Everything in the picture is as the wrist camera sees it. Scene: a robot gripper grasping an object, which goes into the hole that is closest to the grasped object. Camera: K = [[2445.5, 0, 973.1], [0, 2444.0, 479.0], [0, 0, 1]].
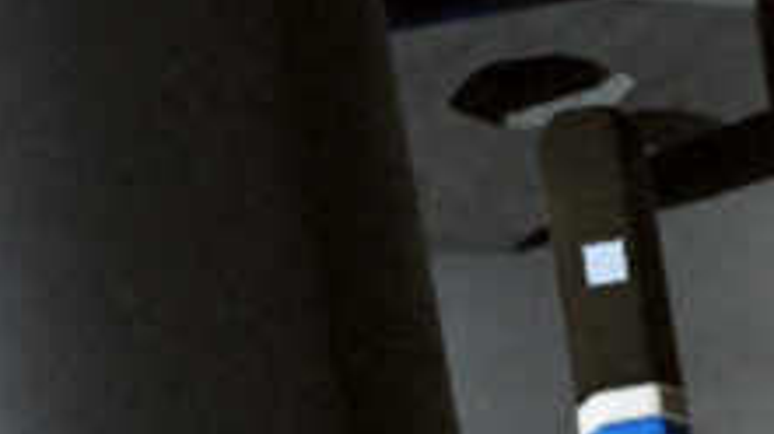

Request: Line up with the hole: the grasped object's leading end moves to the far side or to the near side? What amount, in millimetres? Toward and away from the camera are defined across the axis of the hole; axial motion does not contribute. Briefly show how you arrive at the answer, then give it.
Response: Leading end at (585, 114), hole at (540, 92)
Gap along the axis ≈ 1.5 mm
Pushed straight in, it lands at (583, 96)
Its miss has a component of 8.5 px to the far side
Scale that way ≈ 5.23 px/mm
Offset = 8.5 / 5.23 = 1.6 mm
Answer: Near side, 1.6 mm
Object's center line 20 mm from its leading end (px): (625, 362)
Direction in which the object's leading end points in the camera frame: [-0.18, -0.95, 0.24]
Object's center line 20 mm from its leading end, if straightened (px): (619, 365)
